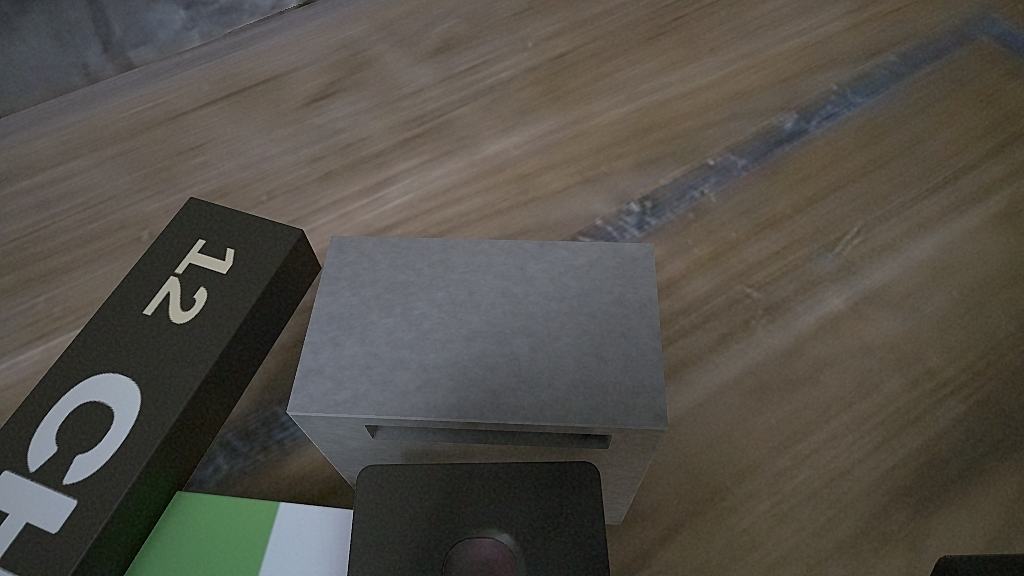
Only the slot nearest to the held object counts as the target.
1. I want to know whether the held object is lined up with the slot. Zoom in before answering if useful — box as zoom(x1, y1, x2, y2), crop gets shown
zoom(300, 126, 750, 576)
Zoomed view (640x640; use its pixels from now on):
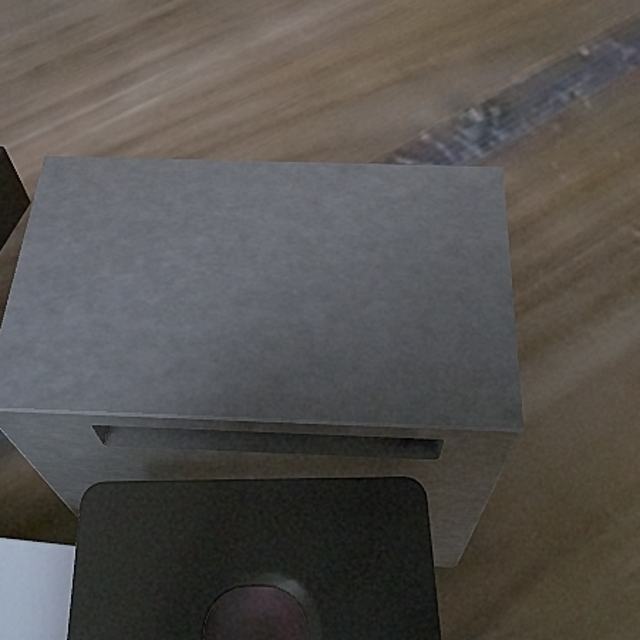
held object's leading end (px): (255,484)
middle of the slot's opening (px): (267,442)
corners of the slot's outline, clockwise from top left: (90,425), (444,439), (438,459), (104,445)
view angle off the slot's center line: 71°
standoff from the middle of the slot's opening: 6.9 mm
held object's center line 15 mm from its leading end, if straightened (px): (248,571)
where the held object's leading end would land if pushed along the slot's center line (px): (258,448)

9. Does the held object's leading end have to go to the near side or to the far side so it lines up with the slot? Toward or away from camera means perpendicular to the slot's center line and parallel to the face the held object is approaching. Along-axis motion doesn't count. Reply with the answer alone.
near side

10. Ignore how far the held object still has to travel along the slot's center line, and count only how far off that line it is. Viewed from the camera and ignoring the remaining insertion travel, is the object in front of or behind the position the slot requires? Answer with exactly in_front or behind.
behind

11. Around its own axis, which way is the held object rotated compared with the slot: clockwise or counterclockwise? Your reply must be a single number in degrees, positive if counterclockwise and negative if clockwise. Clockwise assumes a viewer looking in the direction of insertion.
-4

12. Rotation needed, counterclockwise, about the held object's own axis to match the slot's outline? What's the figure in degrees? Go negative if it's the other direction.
4

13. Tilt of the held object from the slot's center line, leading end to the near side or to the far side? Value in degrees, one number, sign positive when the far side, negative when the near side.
-1
